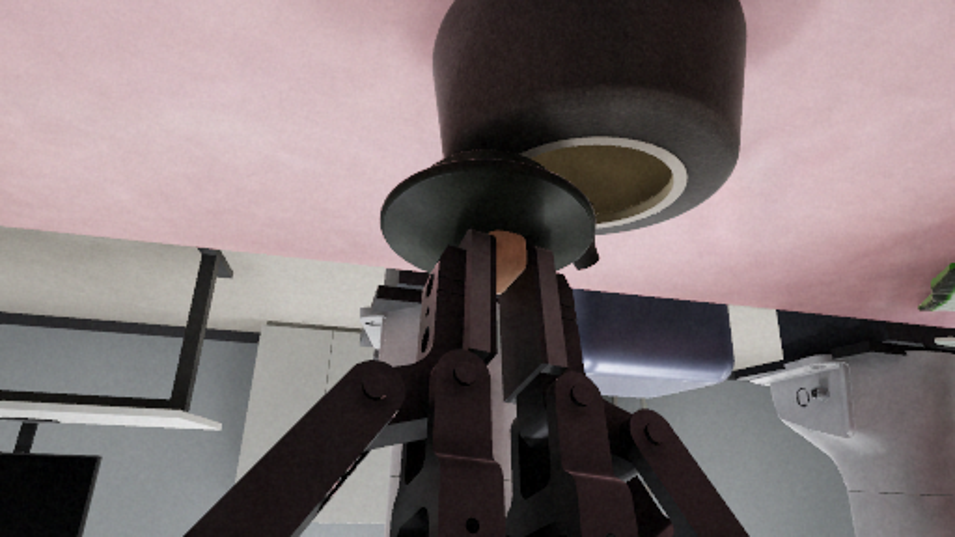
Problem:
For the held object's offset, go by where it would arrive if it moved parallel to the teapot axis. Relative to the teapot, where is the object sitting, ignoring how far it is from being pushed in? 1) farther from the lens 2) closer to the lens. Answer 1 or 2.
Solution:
2

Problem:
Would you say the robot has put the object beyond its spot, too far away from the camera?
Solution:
No

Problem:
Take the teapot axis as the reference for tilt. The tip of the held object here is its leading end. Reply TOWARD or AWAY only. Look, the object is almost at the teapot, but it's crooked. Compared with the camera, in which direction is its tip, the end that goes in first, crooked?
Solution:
AWAY

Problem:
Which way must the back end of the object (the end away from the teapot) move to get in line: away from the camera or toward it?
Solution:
Away from the camera

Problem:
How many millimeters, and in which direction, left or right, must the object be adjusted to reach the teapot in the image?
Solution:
28.9 mm, right

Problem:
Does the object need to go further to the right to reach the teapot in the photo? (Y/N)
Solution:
Y
